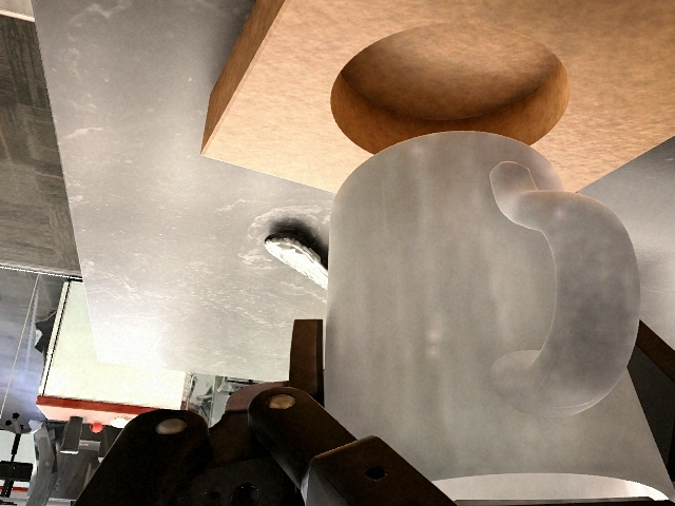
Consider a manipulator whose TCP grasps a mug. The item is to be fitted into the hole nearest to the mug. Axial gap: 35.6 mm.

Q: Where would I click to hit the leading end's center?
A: x=444, y=210
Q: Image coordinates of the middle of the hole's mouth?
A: x=446, y=106
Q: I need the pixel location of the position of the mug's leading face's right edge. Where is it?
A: x=559, y=198
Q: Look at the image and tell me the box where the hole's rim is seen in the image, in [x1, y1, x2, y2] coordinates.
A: [330, 22, 570, 168]
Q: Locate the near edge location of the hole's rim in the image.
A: x=446, y=22
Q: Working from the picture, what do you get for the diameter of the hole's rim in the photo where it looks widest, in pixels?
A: 240 px
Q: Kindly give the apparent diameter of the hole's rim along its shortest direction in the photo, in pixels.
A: 144 px
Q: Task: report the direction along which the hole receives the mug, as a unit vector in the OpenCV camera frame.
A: [0.06, -0.91, 0.40]
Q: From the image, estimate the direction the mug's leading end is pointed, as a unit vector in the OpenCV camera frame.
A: [-0.02, -0.81, 0.59]
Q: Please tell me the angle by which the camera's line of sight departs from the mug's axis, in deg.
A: 51°
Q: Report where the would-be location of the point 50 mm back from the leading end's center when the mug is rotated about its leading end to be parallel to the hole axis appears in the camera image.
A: x=446, y=387
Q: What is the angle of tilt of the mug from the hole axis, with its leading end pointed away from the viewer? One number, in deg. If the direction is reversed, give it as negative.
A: 11
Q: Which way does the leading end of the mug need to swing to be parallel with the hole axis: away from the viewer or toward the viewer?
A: toward
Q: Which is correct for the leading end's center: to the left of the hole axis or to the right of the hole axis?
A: left
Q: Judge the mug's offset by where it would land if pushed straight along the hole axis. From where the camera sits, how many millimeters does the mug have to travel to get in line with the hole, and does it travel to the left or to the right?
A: 1 mm, to the right
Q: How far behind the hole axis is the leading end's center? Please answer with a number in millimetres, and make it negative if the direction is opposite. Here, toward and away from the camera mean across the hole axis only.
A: -1
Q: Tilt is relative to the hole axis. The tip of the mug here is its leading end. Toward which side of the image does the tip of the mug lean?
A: Left
